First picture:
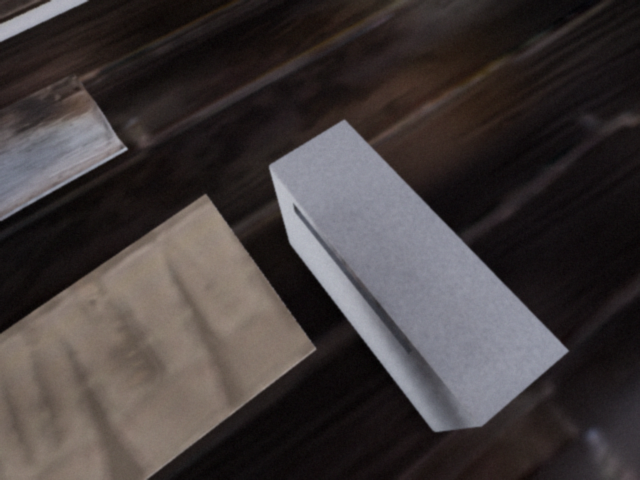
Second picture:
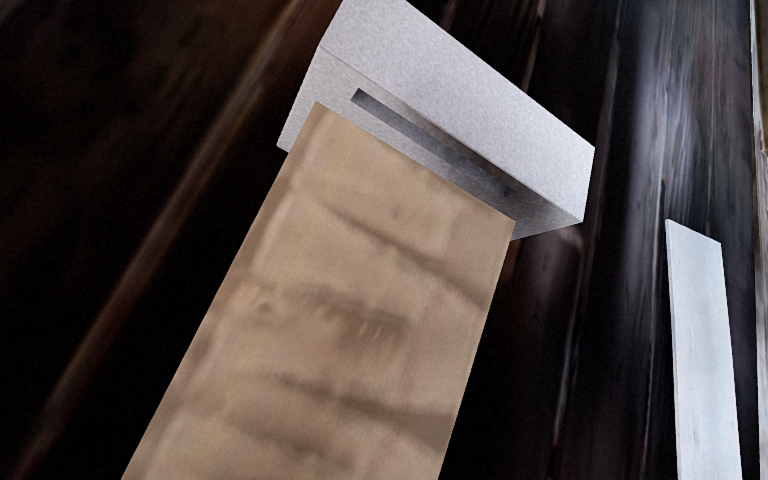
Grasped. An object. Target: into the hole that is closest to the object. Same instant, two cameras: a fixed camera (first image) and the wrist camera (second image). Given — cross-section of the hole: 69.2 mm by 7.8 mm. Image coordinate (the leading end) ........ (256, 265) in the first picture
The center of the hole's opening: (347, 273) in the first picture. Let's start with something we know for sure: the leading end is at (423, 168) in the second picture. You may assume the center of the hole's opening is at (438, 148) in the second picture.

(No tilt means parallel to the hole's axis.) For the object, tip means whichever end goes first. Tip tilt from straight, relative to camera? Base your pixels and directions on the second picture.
5° toward the camera.
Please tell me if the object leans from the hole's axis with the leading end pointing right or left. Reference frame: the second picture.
right
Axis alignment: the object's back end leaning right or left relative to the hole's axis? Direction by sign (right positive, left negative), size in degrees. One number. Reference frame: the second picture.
-2
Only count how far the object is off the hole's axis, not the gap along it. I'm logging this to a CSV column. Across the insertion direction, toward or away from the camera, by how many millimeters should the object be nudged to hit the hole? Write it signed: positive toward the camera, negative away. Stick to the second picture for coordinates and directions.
-26
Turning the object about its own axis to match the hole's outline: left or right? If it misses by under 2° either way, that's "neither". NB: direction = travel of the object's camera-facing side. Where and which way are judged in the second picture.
neither
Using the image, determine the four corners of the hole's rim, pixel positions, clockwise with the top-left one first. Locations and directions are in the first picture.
(292, 201), (411, 349), (408, 354), (294, 211)
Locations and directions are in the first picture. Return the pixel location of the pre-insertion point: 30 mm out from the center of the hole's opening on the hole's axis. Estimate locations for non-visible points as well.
(278, 322)
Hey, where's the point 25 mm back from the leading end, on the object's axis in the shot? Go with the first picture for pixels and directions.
(189, 313)
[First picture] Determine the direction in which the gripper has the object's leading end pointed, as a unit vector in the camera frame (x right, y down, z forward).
[0.80, -0.58, 0.13]
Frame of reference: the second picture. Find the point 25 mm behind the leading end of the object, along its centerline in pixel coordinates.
(389, 253)
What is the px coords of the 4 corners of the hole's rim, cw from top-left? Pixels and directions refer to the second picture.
(358, 87), (517, 192), (502, 198), (349, 100)
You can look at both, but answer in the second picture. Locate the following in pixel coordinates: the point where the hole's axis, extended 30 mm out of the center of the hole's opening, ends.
(413, 221)
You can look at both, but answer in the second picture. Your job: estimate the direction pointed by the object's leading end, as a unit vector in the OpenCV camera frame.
[0.36, -0.89, 0.26]
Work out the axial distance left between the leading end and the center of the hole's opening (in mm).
26
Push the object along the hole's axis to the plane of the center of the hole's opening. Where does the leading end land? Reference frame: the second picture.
(449, 95)
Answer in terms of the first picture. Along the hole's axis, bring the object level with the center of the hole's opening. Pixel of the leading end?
(324, 220)
